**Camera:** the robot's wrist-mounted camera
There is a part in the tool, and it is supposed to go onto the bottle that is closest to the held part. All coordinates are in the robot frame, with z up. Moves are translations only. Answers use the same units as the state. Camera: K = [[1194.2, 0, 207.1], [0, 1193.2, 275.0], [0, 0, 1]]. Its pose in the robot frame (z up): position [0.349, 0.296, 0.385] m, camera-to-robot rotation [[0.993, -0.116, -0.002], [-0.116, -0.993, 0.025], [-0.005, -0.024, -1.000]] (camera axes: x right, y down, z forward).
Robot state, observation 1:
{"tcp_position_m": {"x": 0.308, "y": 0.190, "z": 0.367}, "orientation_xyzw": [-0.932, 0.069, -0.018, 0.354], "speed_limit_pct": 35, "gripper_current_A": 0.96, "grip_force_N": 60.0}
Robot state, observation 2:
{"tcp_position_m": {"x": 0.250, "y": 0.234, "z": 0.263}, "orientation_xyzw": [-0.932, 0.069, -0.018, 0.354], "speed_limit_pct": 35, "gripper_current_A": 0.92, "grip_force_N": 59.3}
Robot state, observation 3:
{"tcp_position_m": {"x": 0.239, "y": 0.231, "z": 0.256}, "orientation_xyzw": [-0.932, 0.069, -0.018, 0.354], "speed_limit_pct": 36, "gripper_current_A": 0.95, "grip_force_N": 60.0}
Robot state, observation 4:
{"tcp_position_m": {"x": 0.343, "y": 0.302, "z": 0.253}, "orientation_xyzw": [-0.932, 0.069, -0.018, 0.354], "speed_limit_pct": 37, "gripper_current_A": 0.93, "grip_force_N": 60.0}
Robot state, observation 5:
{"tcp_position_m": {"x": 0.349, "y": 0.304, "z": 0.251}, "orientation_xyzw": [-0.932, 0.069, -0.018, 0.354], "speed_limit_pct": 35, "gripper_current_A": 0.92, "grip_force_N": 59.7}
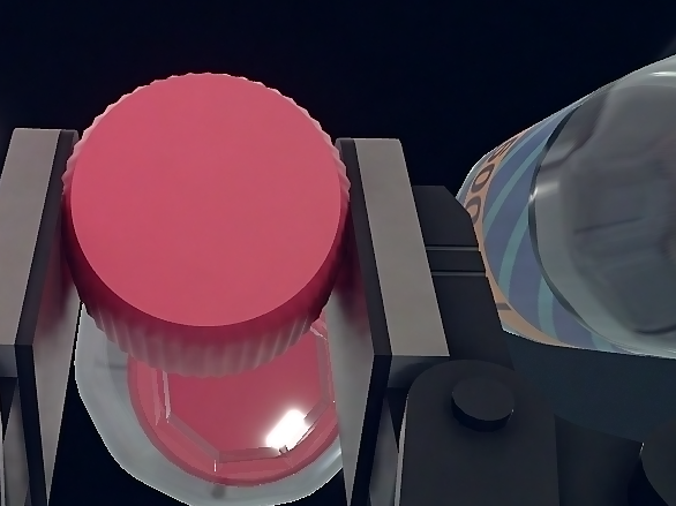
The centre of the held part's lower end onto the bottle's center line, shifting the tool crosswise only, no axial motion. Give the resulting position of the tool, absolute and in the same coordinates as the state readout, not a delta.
{"x": 0.352, "y": 0.288, "z": 0.251}

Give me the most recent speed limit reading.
35%

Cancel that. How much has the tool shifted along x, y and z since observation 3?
{"x": 0.110, "y": 0.073, "z": -0.005}
